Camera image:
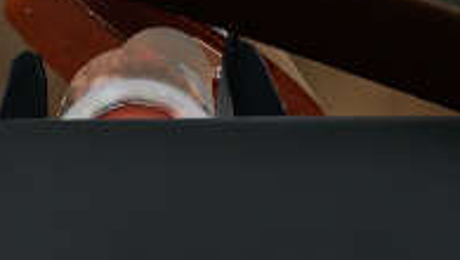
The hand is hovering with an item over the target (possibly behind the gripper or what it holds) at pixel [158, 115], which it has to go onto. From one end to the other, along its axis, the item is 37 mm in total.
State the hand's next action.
Tilt the item's tail end 3° left and 4° down in the image, pivoting on its leading end. Move the item 4.1 mm right. Then guide it straight on.
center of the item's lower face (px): (132, 120)
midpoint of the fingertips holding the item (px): (132, 66)

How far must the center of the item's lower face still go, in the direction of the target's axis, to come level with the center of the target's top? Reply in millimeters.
Can't tell exactly when looking along the axis: probably 0 to 9 mm. A look from the side would help.
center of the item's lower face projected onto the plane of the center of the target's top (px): (133, 116)
